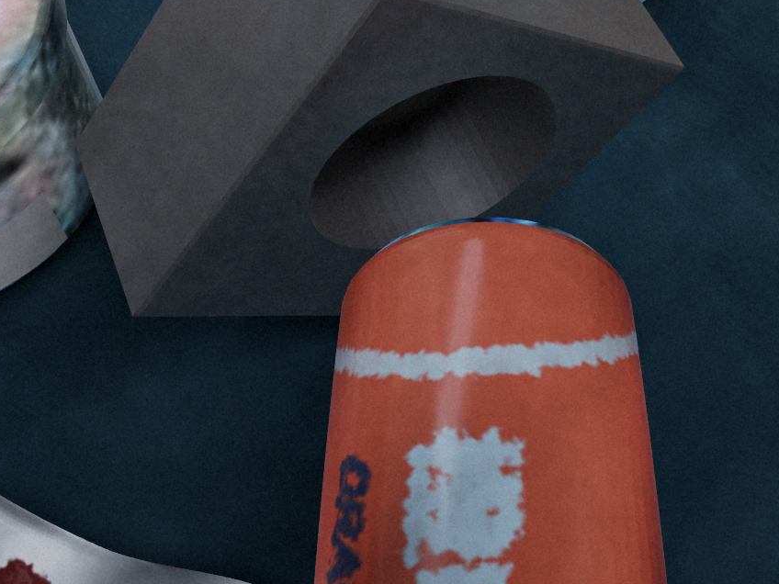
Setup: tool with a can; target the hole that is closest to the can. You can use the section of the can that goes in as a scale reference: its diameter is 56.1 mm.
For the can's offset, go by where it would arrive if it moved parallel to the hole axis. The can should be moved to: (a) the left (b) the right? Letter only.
b

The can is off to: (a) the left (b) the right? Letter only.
a

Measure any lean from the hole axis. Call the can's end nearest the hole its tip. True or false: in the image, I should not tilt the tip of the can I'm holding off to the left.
False

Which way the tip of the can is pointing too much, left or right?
It points too much to the right.

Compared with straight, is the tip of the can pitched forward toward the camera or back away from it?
The tip is pitched back away from the camera.

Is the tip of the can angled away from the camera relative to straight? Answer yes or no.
yes

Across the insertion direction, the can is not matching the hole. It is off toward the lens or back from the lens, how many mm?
Toward the lens, 8.9 mm.
